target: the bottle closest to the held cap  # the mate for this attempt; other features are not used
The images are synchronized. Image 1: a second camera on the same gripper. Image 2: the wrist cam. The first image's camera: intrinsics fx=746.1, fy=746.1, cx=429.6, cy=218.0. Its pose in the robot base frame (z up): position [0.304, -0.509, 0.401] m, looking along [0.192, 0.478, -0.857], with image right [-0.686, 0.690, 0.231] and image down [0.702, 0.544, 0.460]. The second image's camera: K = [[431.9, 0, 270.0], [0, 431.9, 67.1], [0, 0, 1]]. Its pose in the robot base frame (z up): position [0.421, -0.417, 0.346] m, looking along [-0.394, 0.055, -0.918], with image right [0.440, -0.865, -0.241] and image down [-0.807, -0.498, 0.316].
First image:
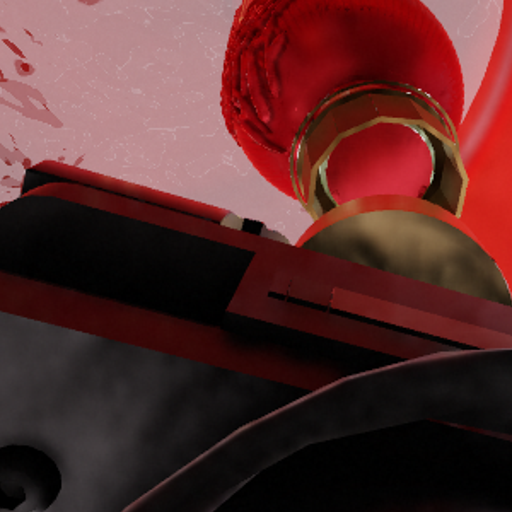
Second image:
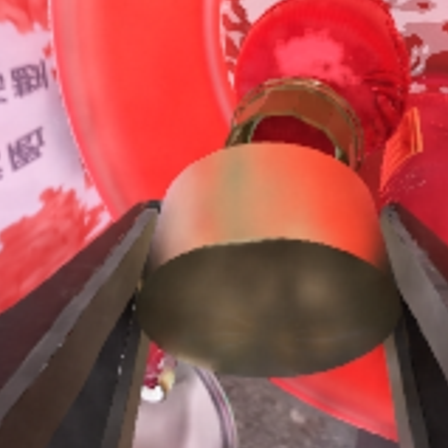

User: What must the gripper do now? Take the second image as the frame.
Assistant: Tilt the held cap's tail end 17.1° left and 9.4° towards the camera, pivoting on its leading end. Move the held cap 1.09 cm away from the camera. Then slide it straight on.
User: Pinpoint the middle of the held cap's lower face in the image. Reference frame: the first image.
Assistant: (388,300)
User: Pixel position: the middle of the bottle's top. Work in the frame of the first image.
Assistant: (388,193)
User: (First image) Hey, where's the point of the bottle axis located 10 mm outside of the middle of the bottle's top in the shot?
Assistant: (396,211)
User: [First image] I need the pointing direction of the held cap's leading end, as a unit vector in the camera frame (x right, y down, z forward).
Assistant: [-0.07, -0.19, 0.98]
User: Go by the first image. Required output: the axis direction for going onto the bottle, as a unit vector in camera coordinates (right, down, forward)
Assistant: [-0.23, -0.46, 0.86]
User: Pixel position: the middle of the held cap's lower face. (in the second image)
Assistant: (268,219)
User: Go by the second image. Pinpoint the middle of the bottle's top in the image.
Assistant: (283,171)
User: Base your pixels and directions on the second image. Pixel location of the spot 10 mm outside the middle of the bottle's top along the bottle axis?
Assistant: (276,190)
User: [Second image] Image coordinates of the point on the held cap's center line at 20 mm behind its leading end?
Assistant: (267,308)
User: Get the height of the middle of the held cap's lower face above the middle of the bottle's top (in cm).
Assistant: 3.53 cm
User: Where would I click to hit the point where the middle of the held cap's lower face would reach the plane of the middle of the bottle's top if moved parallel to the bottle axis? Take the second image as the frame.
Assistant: (297,144)
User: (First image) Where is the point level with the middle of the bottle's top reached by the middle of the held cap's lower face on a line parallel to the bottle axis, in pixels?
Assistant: (363,225)
